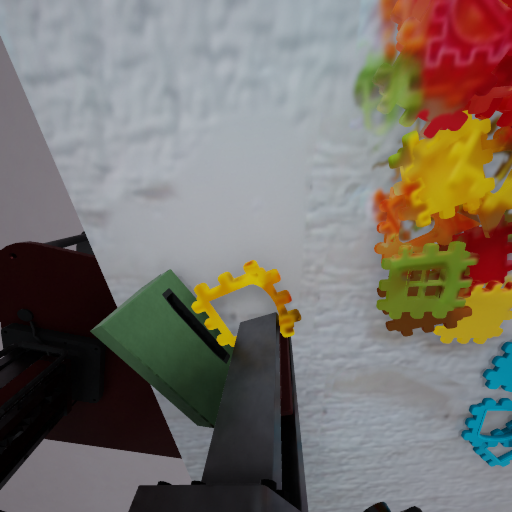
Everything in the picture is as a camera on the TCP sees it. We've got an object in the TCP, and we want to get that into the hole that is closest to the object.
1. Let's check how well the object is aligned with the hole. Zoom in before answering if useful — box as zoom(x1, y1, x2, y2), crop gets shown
zoom(110, 210, 290, 390)
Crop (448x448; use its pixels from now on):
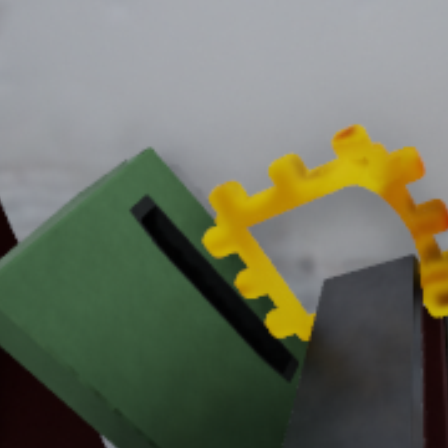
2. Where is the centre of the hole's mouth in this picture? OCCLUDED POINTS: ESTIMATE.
x=220, y=294
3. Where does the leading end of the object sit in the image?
x=240, y=288
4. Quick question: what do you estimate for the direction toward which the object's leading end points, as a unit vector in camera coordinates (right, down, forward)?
[-0.89, 0.40, 0.23]
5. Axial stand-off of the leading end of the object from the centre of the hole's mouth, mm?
8.5 mm
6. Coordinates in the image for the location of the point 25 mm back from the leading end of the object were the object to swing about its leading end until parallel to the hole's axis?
x=314, y=268
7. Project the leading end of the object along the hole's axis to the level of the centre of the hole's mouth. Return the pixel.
x=219, y=294
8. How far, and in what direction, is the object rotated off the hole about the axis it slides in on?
1.7 degrees counterclockwise
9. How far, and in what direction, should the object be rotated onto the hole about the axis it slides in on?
1.7 degrees clockwise
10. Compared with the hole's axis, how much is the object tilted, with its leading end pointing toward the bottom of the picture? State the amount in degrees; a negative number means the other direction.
4.7
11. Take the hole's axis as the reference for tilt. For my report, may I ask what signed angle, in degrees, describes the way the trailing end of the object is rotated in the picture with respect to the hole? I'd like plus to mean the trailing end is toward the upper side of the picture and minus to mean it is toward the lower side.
+4.7°
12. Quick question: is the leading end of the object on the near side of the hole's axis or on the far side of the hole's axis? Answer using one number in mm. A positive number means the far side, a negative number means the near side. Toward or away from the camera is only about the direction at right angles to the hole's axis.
-0.3
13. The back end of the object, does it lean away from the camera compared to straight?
Yes
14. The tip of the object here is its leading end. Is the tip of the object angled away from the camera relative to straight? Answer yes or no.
no
